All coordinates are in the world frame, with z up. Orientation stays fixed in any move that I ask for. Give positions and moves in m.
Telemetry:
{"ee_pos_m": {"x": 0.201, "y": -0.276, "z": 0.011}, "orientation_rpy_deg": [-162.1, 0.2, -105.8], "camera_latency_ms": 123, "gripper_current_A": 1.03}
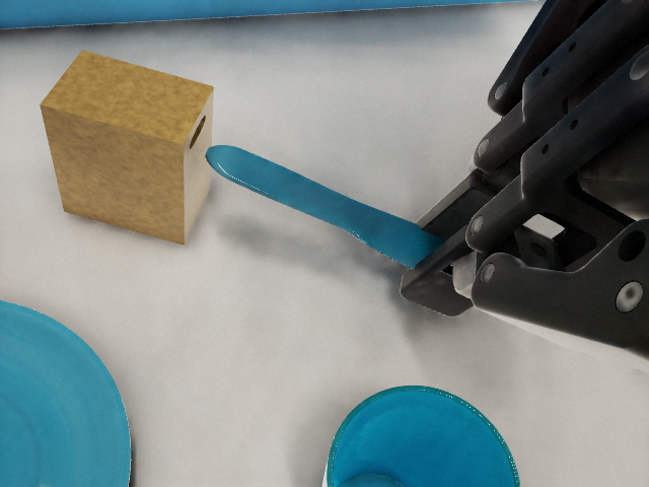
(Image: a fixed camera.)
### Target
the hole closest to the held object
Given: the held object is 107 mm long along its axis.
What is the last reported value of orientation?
[-162.1, 0.2, -105.8]

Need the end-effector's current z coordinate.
0.011
